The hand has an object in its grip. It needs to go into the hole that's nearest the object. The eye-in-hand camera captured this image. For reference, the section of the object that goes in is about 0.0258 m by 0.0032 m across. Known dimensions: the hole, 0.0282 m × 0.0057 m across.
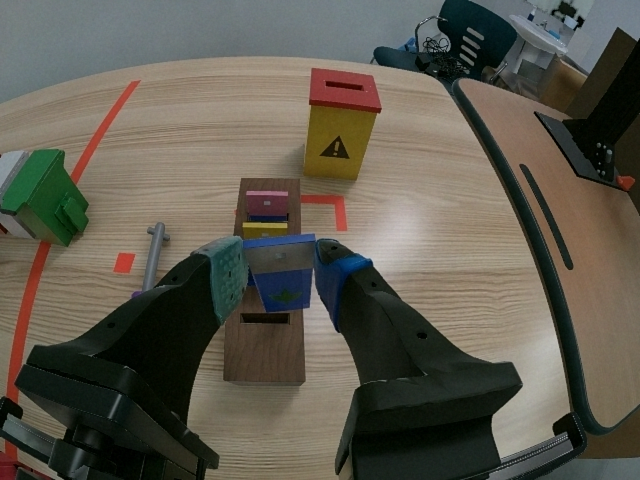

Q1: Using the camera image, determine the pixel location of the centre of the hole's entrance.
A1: [264, 318]

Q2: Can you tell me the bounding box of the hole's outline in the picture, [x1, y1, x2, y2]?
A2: [239, 313, 289, 324]

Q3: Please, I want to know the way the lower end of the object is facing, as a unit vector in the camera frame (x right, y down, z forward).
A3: [-0.06, 0.52, 0.85]

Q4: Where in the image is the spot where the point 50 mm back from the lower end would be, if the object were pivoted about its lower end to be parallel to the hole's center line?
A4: [289, 272]

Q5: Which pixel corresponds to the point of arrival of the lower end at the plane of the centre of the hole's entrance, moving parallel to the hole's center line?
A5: [287, 309]

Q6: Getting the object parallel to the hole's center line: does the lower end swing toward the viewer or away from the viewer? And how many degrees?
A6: away, 1 deg

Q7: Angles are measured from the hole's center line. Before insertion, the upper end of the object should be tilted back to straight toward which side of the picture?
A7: Right

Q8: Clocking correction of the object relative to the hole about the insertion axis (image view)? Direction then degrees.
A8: CW 6 deg

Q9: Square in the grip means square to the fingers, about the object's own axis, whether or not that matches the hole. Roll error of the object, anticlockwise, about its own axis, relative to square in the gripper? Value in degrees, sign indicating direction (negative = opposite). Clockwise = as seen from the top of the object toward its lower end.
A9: 7

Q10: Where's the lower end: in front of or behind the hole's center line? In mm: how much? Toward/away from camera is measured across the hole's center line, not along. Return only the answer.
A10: behind, 4.6 mm

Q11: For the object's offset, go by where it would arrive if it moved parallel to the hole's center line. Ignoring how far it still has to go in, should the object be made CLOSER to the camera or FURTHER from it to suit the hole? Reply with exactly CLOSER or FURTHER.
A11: CLOSER

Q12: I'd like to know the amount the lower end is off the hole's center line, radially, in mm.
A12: 14.7 mm
